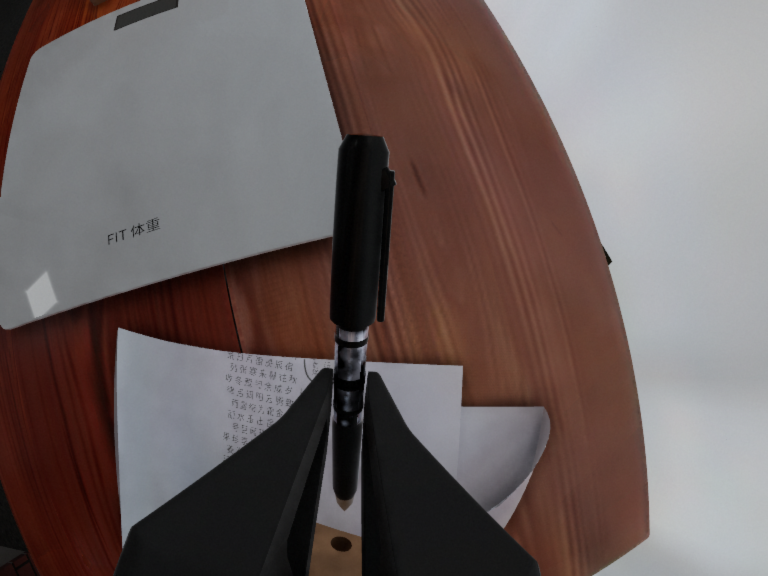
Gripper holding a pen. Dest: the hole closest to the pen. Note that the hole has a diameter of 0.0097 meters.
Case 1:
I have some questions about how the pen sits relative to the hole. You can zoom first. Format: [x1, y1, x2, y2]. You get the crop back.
[250, 426, 400, 576]
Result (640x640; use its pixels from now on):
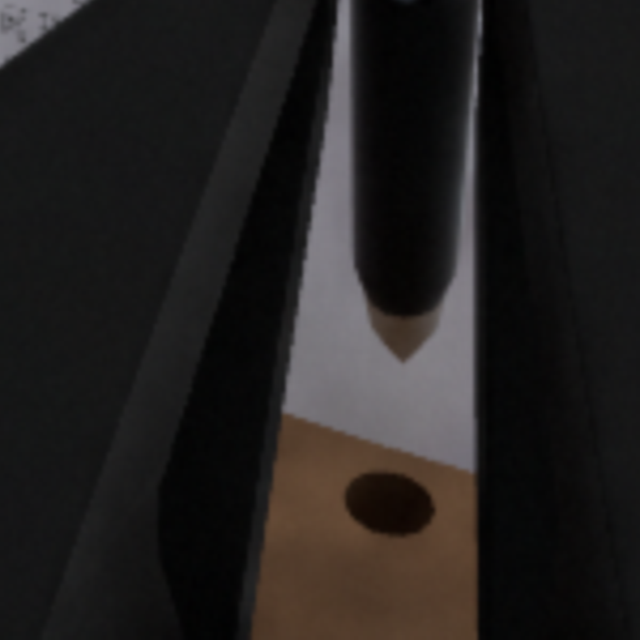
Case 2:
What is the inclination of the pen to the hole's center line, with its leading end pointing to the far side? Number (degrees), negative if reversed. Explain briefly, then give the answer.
If it were straight, the pen would be seen about 48° from end-on
It's seen about 31° from end-on
Its rear end leans 48 - 31 = 17° to the near side, so its leading end points to the far side
So: 17
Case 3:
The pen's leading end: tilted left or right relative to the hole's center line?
Right
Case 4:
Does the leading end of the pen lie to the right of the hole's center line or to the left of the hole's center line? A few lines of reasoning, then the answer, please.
Leading end at (402, 364), hole at (389, 503)
Gap along the axis ≈ 22.1 mm
Pushed straight in, it lands at (365, 501)
Its miss has a component of 23.3 px left
Scale that way ≈ 9.44 px/mm
Offset = 23.3 / 9.44 = 2.5 mm
So: Left
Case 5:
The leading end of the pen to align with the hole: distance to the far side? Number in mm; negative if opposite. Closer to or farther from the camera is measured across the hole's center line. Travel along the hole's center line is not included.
0.7
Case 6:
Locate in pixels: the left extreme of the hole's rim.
(344, 491)
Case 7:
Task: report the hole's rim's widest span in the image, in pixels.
92
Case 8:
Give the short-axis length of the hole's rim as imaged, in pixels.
62
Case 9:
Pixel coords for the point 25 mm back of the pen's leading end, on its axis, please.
(406, 222)
